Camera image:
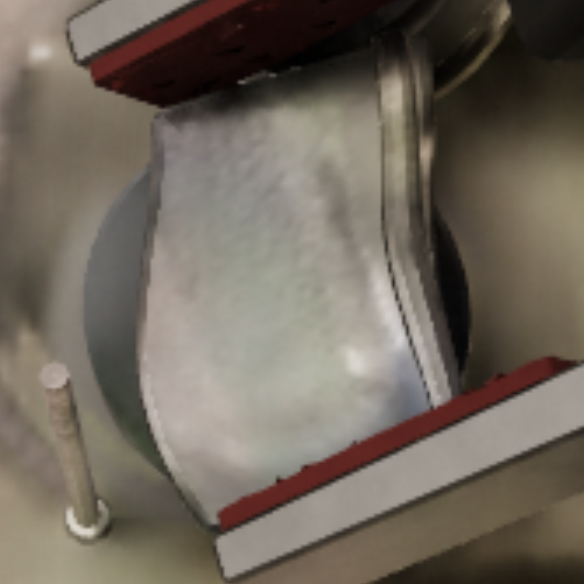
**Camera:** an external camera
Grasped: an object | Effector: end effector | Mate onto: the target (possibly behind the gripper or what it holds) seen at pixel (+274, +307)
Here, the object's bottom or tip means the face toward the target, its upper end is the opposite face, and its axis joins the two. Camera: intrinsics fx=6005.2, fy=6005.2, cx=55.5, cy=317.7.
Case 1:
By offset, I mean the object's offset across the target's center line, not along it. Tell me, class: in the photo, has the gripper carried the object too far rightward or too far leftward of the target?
It has carried it too far rightward.

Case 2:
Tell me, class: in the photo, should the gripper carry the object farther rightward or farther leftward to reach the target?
It should carry it farther leftward.

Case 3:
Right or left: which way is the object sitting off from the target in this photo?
right
